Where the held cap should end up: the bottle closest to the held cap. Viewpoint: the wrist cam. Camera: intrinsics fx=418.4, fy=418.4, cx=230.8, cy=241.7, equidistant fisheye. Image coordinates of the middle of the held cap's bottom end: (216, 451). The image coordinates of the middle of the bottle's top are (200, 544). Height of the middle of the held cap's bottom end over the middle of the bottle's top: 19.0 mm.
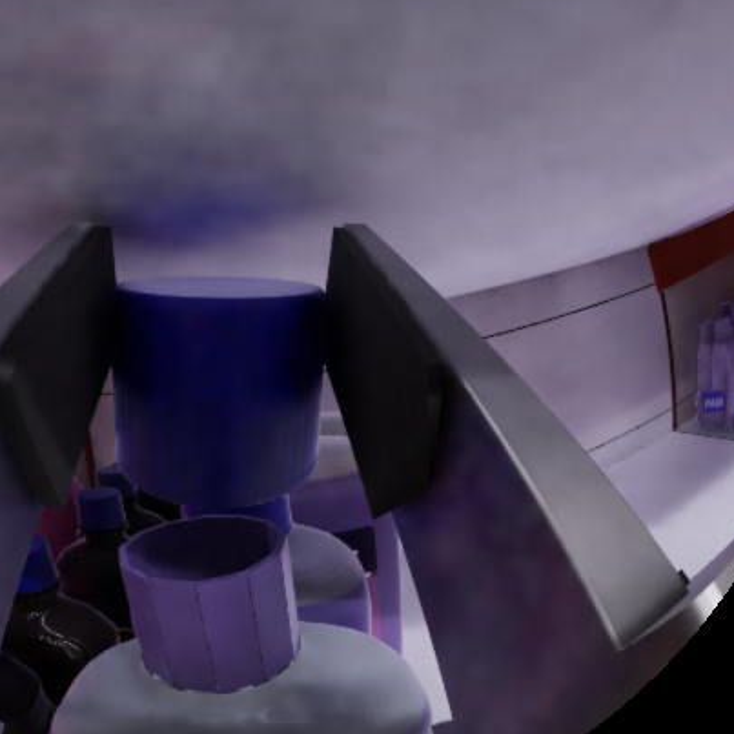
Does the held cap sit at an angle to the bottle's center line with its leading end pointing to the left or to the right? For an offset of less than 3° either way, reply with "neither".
left
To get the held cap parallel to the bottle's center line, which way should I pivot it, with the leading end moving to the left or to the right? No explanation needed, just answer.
right
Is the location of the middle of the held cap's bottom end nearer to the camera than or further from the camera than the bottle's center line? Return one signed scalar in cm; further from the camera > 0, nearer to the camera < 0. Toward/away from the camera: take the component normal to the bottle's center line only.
0.2
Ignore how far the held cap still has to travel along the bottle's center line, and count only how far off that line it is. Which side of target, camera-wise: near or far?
Far.
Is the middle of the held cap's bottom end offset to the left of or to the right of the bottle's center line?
right
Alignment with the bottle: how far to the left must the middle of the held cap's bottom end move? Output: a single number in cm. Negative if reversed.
0.6
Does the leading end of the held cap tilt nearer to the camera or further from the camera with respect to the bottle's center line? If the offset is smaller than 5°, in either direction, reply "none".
further
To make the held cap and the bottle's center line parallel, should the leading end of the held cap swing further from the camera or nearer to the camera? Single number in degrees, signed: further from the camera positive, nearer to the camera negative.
-16.4
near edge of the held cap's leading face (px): (225, 509)
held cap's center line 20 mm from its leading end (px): (217, 355)
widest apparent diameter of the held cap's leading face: 203 px
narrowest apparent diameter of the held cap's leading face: 96 px
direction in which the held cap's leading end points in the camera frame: [-0.02, 1.00, 0.00]
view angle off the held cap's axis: 61.5°
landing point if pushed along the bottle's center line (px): (229, 536)
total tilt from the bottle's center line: 17.6°
